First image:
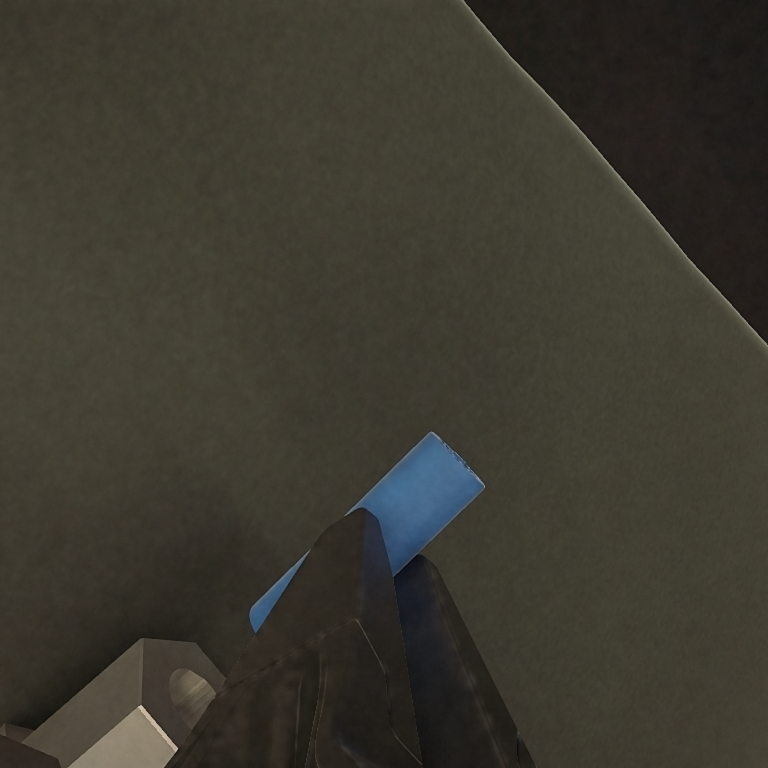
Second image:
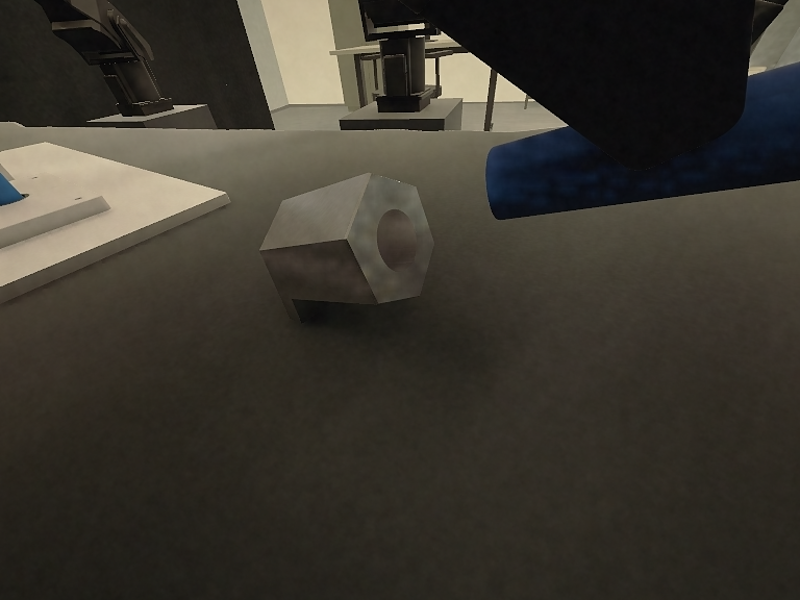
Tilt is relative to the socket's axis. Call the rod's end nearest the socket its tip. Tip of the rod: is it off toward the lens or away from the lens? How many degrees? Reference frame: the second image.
Toward the lens, 4°
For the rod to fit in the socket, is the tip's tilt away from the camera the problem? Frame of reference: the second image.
No
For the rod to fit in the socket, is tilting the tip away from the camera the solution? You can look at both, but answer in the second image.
Yes
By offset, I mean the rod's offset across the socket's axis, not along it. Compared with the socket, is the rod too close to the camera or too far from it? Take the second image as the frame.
Too far
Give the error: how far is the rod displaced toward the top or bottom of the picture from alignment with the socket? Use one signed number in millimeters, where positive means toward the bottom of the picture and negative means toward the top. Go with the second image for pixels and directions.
-9.2 mm
